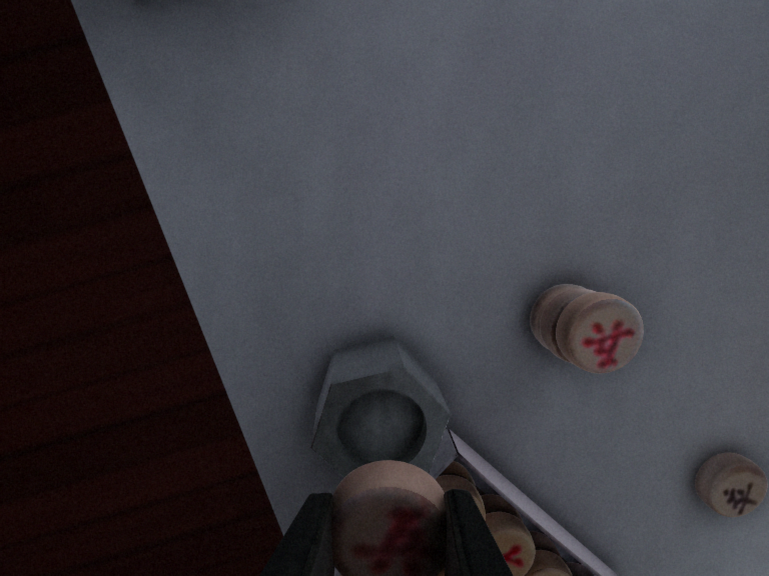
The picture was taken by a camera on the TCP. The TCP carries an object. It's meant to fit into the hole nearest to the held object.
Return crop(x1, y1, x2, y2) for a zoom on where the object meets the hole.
crop(230, 216, 590, 576)
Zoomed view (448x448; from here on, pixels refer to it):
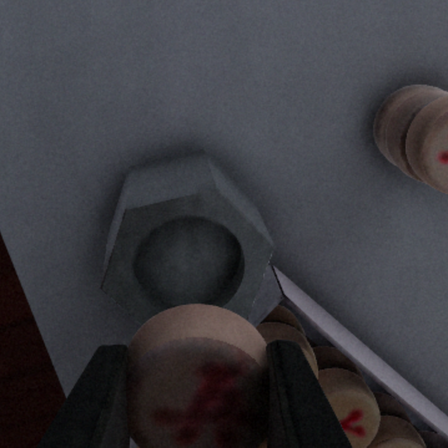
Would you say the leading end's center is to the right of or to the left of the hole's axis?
Left
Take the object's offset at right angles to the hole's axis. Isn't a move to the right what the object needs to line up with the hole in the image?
Yes
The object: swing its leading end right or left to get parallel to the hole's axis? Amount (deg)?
6 degrees left
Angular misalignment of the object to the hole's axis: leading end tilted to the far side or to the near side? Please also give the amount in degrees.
1 degree to the far side
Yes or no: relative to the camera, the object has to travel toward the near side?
No
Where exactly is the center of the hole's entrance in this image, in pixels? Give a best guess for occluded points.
(188, 268)
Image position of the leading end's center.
(198, 365)
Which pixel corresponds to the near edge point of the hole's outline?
(181, 216)
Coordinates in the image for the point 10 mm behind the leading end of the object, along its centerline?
(197, 408)
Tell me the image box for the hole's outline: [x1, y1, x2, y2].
[131, 215, 244, 319]
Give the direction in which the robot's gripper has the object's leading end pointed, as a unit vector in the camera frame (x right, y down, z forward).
[0.03, -0.20, 0.98]
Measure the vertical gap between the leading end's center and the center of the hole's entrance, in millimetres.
43.0
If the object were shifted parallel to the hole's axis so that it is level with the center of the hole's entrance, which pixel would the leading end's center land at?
(182, 246)
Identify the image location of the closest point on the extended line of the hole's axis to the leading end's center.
(206, 394)
